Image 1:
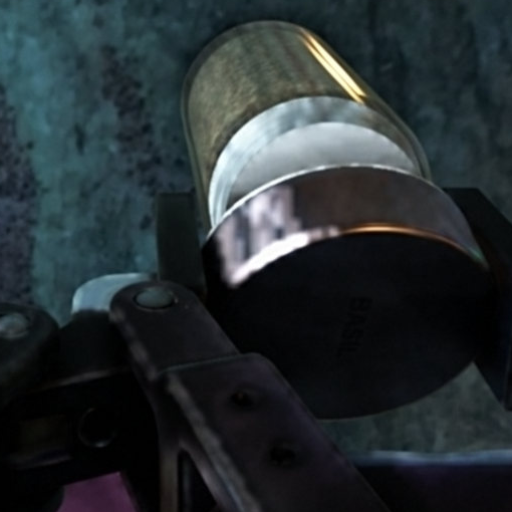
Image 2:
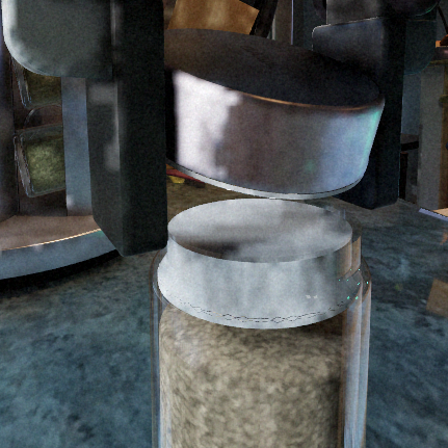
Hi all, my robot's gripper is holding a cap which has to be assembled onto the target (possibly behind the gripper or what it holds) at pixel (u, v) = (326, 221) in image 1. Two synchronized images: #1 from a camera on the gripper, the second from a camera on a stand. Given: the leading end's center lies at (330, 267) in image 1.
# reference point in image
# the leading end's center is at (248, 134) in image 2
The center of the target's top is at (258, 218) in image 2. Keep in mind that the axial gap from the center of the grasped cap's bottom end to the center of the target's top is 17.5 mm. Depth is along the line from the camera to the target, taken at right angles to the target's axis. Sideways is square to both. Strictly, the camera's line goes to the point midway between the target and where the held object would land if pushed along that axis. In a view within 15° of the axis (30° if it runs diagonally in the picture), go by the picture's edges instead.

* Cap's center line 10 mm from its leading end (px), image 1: (344, 314)
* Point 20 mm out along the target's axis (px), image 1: (350, 269)
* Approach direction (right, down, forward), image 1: [0.02, -0.29, 0.96]
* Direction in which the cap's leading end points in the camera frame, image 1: [-0.03, -0.60, 0.80]
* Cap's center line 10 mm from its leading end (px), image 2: (260, 85)
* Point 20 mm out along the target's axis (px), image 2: (258, 119)
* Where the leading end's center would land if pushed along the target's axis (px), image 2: (249, 222)
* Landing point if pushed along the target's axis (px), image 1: (311, 225)

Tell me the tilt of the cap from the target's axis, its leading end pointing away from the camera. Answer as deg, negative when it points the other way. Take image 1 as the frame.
-19

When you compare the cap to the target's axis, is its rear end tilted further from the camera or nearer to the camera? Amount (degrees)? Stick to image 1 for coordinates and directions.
Further, 19°

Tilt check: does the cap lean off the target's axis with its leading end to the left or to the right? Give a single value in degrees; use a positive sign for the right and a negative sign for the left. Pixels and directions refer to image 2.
-13

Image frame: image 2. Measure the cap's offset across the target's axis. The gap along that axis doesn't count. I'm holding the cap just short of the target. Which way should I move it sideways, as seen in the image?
Right.

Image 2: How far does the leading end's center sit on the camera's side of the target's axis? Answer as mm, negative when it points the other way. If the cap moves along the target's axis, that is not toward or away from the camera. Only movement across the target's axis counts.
2.1

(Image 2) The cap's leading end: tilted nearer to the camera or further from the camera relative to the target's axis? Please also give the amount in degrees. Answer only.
Further, 16°

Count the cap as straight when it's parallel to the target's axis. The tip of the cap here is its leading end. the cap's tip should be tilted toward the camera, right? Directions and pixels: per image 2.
yes
